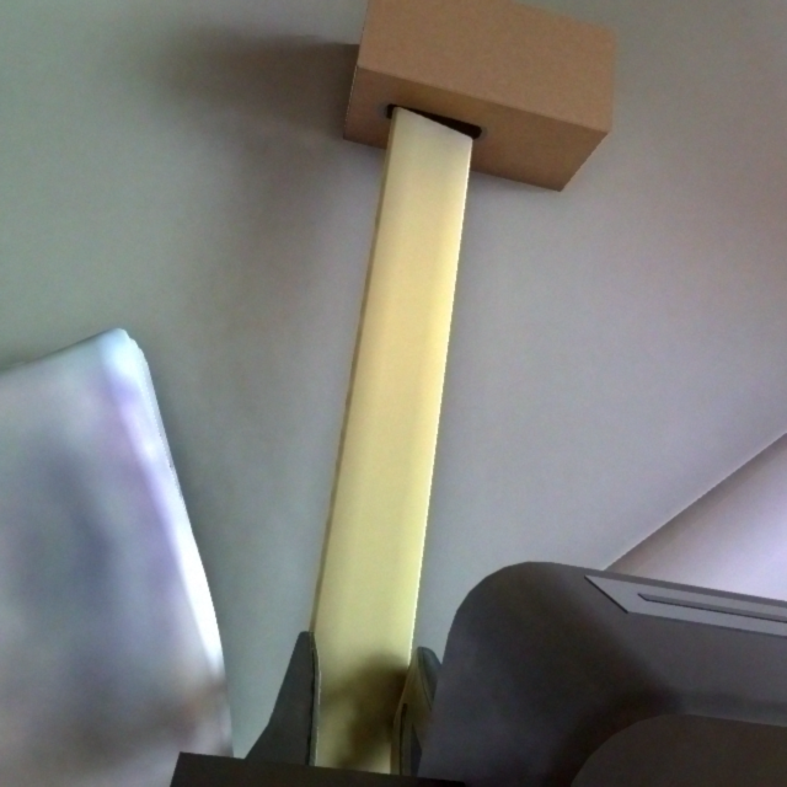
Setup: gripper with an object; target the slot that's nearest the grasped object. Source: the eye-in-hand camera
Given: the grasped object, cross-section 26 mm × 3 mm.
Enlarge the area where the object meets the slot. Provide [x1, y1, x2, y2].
[290, 0, 670, 380]
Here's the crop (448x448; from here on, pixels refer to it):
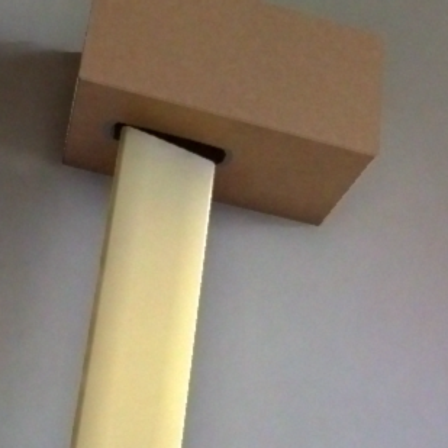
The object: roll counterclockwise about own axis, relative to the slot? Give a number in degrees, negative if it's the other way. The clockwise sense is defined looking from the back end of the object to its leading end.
-12
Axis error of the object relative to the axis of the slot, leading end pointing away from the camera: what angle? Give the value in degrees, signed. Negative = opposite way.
0
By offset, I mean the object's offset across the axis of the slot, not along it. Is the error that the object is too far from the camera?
No
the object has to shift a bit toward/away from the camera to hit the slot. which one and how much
away, 1.6 mm
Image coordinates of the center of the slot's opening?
(168, 144)
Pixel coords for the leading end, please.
(169, 147)
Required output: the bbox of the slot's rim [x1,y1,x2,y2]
[108, 119, 229, 167]
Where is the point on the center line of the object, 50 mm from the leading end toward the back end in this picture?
(143, 326)
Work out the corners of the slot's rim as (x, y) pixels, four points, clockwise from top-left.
(113, 119), (229, 149), (220, 167), (108, 138)
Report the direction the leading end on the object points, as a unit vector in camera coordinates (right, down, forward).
[0.13, -0.95, 0.28]
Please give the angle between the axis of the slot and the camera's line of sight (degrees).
51°
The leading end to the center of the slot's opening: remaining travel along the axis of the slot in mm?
2.3 mm
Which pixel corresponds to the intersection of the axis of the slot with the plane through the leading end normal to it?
(167, 151)
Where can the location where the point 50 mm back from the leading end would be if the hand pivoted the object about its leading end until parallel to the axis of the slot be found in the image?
(144, 326)
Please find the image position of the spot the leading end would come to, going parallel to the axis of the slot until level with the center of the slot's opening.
(170, 140)
